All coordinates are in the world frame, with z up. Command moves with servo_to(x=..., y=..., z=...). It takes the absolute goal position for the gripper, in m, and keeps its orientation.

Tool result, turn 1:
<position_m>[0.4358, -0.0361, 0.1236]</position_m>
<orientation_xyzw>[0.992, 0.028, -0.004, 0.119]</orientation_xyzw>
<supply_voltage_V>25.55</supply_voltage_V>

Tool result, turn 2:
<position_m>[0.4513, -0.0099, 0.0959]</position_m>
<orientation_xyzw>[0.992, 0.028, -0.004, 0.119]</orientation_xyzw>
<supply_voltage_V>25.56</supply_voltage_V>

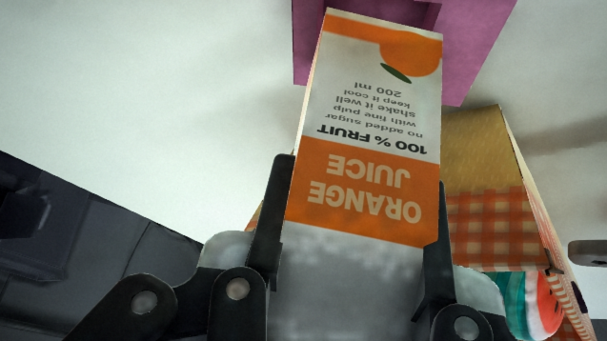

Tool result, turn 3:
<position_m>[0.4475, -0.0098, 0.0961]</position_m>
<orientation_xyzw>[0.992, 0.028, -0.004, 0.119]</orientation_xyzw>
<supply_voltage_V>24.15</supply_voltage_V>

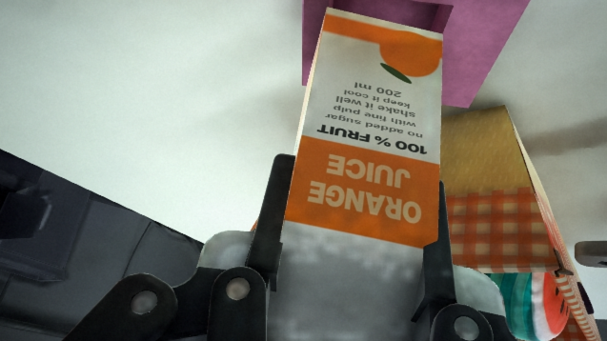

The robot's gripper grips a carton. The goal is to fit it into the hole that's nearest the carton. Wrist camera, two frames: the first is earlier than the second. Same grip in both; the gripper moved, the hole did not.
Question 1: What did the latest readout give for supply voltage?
24.15 V

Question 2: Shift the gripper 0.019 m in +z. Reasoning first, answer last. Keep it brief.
Now at [0.4475, -0.0098, 0.0961]
Move by [0.0000, 0.0000, 0.0190]
x: 0.4475 + 0.0000 = 0.4475
y: -0.0098 + 0.0000 = -0.0098
z: 0.0961 + 0.0190 = 0.1151
Answer: servo_to(x=0.4475, y=-0.0098, z=0.1151)
